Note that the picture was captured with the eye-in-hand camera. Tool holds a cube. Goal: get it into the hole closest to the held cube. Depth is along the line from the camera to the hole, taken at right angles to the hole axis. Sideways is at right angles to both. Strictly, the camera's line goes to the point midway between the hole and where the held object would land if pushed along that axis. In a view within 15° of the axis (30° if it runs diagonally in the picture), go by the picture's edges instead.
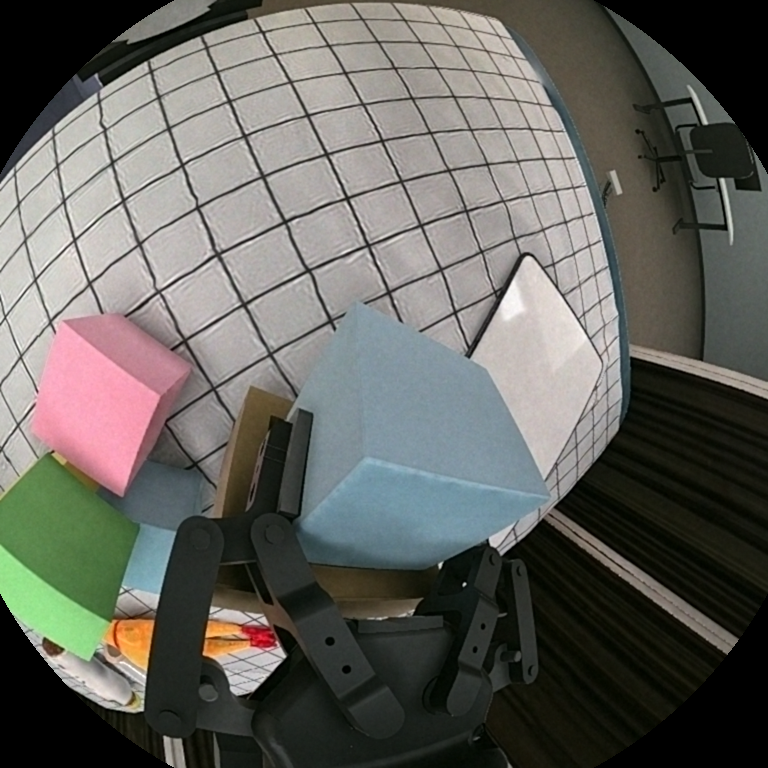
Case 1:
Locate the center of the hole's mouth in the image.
[339, 493]
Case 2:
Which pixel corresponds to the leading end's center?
[350, 495]
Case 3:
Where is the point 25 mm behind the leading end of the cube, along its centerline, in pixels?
[378, 468]
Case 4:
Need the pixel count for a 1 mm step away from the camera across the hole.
1.5
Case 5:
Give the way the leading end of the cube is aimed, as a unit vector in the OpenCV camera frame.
[-0.52, 0.68, 0.51]
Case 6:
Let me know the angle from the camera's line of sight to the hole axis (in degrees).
43
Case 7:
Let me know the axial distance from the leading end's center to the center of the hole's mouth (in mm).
5.5
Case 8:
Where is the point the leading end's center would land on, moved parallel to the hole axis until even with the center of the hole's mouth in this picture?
[345, 501]
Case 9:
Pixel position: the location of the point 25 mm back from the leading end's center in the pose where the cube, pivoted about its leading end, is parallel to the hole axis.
[380, 464]
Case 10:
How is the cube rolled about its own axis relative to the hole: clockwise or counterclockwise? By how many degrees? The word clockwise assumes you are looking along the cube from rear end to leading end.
2° clockwise
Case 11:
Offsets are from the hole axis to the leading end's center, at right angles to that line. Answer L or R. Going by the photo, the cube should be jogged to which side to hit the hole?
L
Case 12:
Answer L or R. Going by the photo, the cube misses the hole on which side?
R
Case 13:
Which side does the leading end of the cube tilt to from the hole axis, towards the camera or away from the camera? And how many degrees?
5° away
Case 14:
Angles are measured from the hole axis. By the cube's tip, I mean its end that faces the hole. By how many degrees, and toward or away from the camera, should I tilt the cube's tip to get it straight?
5 degrees, toward the camera.
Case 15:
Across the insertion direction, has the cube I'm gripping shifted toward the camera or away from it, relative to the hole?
It has shifted toward the camera.
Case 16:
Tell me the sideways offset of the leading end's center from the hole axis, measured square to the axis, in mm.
4.7
